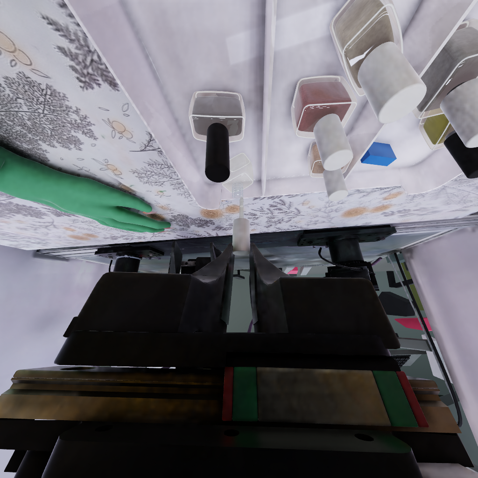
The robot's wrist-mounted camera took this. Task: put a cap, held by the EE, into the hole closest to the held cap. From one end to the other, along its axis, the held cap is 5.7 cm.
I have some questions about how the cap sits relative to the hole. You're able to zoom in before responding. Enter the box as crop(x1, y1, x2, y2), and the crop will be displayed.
crop(180, 160, 280, 260)
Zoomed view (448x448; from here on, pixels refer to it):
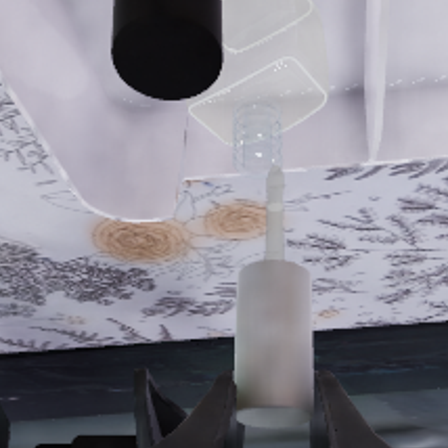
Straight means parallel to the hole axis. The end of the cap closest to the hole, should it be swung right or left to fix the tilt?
It should be swung left.
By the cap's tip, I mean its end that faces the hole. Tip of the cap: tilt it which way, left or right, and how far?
2° to the left
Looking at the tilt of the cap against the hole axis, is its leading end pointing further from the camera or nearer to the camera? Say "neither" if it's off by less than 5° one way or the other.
neither
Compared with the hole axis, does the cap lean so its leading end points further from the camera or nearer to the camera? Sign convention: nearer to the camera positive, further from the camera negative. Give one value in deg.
-1
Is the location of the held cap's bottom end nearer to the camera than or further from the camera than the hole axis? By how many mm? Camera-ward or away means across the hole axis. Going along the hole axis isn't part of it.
3.0 mm nearer
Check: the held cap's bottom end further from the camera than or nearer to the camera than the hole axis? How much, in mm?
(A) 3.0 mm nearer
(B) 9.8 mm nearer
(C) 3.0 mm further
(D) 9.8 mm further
A
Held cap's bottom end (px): [275, 168]
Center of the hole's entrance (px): [258, 166]
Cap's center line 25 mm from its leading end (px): [274, 268]
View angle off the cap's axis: 54°
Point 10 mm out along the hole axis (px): [258, 204]
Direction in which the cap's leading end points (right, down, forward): [0.01, -0.93, 0.36]
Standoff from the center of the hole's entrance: 2.8 mm
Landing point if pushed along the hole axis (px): [275, 157]
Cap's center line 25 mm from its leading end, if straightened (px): [277, 269]
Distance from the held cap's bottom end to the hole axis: 4.9 mm
